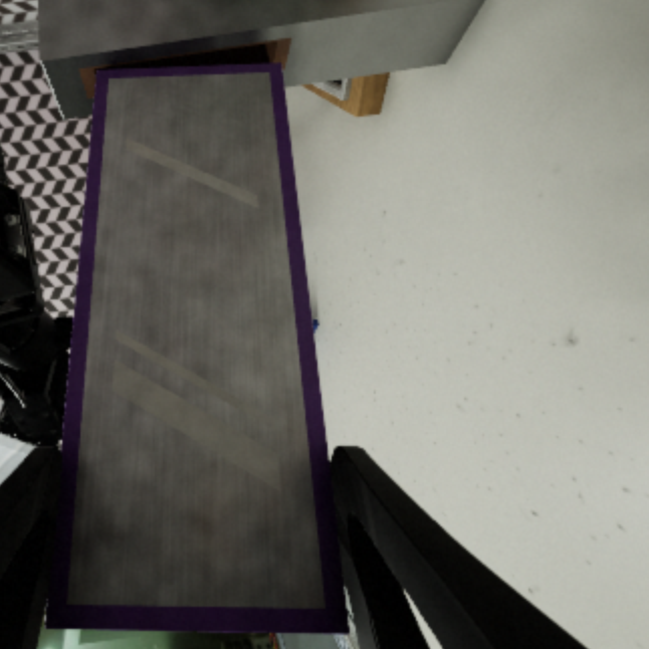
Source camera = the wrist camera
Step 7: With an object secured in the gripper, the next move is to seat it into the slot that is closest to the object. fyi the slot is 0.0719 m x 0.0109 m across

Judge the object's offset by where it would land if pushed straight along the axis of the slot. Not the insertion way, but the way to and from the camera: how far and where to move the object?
2 mm farther from the camera
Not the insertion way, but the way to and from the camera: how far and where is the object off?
2 mm too close to the camera
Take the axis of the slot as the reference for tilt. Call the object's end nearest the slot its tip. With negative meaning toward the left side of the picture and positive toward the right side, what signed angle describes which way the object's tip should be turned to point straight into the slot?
-7°
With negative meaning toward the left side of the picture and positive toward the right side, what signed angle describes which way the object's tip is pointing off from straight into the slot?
+7°
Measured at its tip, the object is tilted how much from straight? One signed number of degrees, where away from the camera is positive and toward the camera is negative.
+2°
